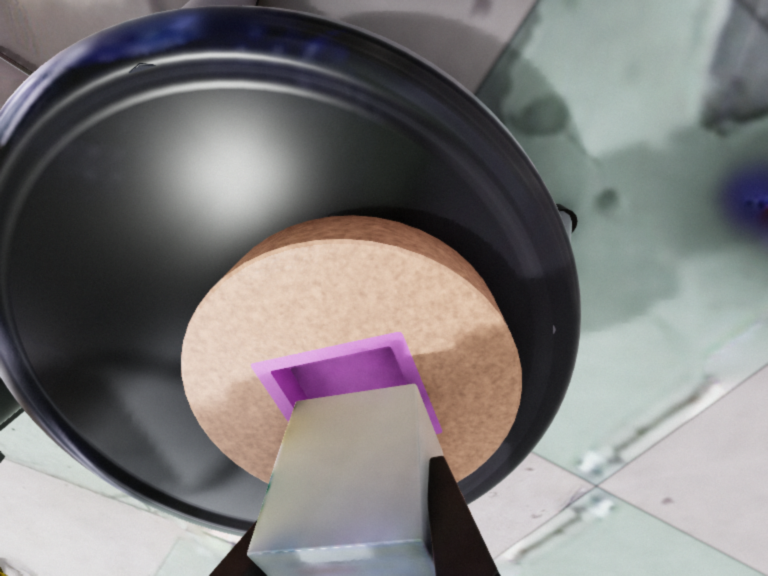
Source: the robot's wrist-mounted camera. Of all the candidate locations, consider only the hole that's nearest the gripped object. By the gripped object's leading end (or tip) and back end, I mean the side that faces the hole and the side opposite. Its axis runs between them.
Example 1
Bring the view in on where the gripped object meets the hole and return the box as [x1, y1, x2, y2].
[270, 246, 600, 576]
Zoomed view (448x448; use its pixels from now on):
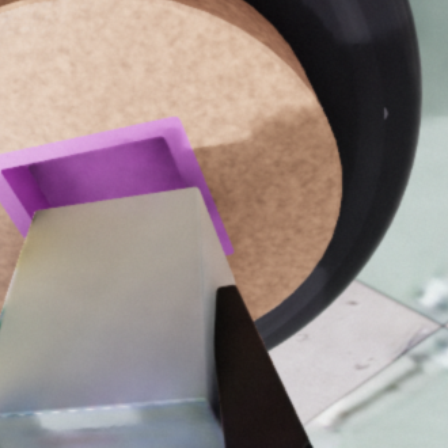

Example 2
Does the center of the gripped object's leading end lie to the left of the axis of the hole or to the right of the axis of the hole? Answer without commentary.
Right

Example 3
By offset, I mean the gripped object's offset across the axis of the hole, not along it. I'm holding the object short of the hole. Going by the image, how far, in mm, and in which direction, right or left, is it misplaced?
8.3 mm, right

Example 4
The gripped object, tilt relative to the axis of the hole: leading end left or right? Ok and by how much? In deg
0°

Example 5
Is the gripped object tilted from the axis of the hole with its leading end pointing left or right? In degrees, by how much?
0°

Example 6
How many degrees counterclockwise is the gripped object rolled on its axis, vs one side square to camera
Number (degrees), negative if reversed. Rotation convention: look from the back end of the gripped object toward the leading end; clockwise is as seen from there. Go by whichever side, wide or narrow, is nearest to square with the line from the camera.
21

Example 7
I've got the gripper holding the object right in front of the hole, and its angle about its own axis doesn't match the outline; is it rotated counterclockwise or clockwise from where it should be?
It's rotated 2° clockwise from where it should be.

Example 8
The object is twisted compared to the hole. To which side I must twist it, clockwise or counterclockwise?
Counterclockwise

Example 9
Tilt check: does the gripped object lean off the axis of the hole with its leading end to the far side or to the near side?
Near side

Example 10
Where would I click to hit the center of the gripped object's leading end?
(138, 247)

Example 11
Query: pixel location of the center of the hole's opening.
(109, 208)

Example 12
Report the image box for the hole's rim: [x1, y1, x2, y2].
[0, 128, 210, 276]

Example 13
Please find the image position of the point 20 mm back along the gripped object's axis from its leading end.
(131, 329)

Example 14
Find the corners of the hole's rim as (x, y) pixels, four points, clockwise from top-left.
(0, 170), (165, 128), (210, 245), (61, 276)

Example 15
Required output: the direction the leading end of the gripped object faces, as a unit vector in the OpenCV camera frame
[0.05, -0.50, 0.87]

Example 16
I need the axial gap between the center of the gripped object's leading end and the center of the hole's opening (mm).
11.6

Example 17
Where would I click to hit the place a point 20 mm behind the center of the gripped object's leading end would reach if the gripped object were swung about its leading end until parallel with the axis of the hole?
(132, 325)

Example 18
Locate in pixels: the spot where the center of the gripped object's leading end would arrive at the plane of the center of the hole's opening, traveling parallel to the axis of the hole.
(141, 211)
